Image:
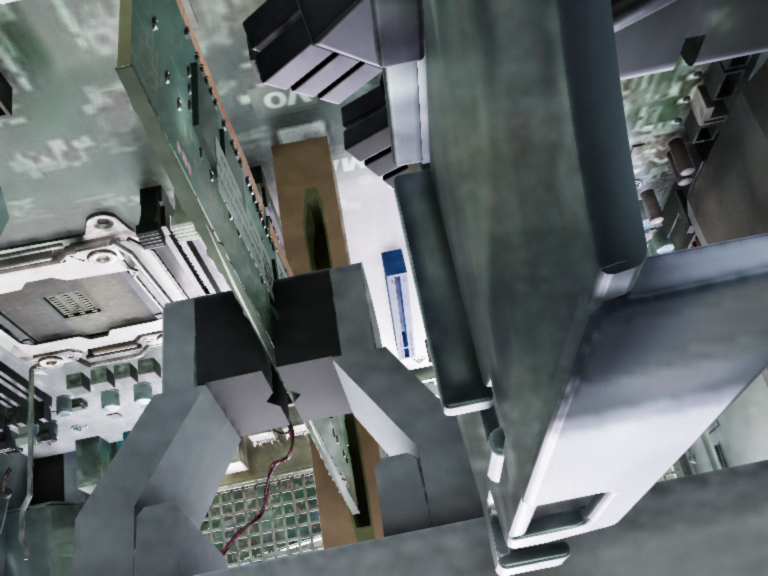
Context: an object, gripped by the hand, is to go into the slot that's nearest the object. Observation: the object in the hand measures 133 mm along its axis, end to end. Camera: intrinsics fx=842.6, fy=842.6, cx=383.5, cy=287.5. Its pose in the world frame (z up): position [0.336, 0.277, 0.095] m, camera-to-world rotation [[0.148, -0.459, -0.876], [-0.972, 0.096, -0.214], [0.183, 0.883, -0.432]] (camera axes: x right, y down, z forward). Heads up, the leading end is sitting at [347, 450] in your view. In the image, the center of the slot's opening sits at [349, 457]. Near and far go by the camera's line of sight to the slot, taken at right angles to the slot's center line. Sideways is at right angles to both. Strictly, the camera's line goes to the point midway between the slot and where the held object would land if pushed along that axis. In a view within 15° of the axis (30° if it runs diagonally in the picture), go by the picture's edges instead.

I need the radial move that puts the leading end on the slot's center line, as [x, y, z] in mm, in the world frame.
[0.0, 0.1, 0.4]
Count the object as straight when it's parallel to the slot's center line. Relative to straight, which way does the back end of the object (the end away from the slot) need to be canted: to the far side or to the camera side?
Camera side
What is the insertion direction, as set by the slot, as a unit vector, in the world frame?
[-0.97, -0.23, 0.00]
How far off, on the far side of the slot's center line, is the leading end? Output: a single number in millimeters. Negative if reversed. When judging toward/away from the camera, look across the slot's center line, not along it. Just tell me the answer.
+0.4
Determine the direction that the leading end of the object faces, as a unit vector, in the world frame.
[-0.96, -0.26, 0.13]
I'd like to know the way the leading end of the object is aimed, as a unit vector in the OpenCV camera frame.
[0.13, 0.53, 0.84]
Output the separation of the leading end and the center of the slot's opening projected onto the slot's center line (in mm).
4.5 mm
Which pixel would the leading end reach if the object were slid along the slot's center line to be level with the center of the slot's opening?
[349, 455]
